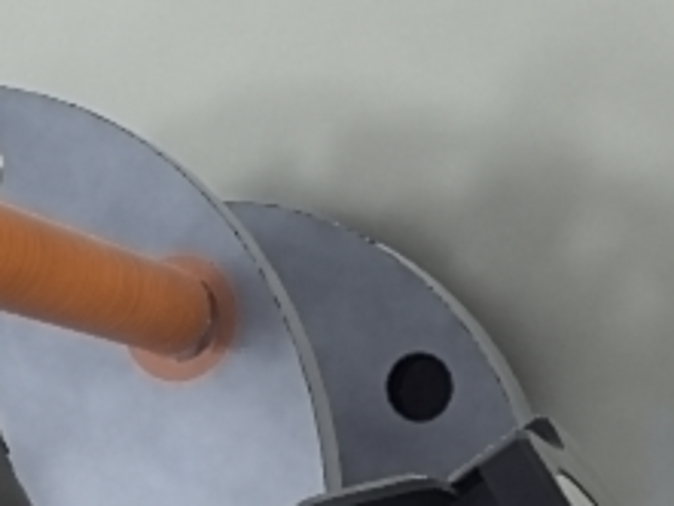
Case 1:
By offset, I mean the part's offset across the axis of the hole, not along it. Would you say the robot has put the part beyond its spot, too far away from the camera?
No

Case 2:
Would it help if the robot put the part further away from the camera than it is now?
Yes
